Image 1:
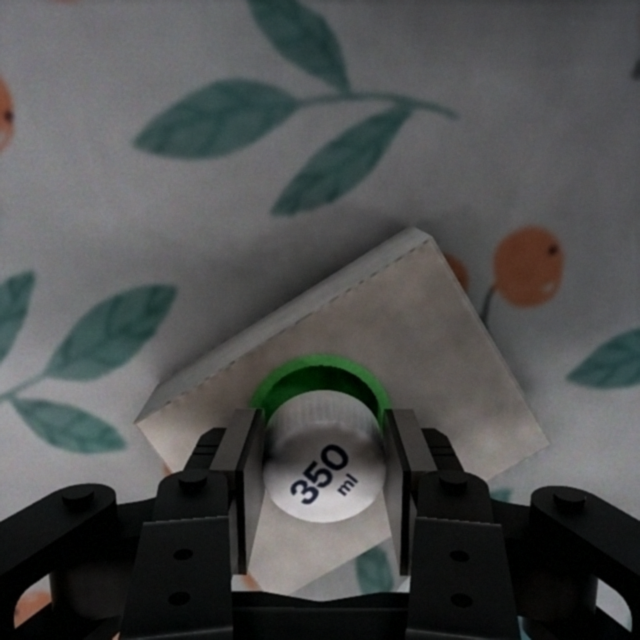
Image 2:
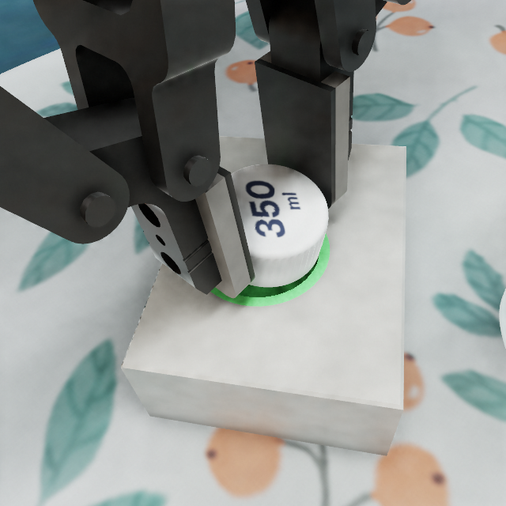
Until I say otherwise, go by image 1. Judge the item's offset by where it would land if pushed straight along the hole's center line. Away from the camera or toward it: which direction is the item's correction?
Toward the camera.
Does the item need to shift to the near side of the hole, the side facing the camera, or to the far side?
near
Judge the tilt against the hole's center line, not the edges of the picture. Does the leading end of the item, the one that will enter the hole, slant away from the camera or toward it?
toward
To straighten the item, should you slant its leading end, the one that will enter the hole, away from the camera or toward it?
away
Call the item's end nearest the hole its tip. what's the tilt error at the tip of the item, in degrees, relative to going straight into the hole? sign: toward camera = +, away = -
+11°
